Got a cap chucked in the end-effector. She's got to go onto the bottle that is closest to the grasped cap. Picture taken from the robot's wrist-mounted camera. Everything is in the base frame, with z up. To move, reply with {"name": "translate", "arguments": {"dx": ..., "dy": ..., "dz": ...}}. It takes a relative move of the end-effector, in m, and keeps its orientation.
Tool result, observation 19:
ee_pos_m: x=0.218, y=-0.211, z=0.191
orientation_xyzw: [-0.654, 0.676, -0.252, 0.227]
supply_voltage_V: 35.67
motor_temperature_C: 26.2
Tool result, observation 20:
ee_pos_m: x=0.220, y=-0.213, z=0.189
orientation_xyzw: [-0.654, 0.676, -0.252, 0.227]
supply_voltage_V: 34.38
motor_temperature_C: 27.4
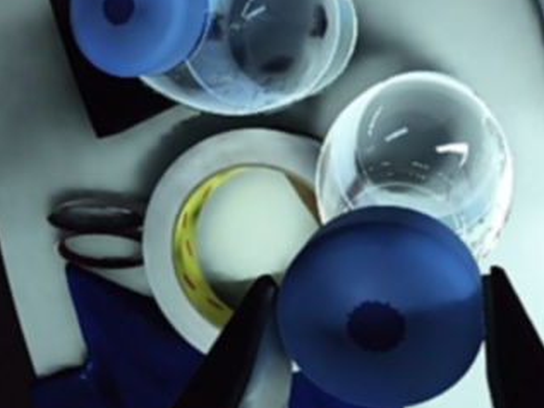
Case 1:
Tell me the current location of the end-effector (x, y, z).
x=0.220, y=-0.213, z=0.189
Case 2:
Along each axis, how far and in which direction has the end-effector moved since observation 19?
x=0.002, y=-0.002, z=-0.002
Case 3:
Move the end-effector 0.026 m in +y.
{"name": "translate", "arguments": {"dx": 0.000, "dy": 0.026, "dz": 0.000}}
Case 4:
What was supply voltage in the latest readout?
34.38 V
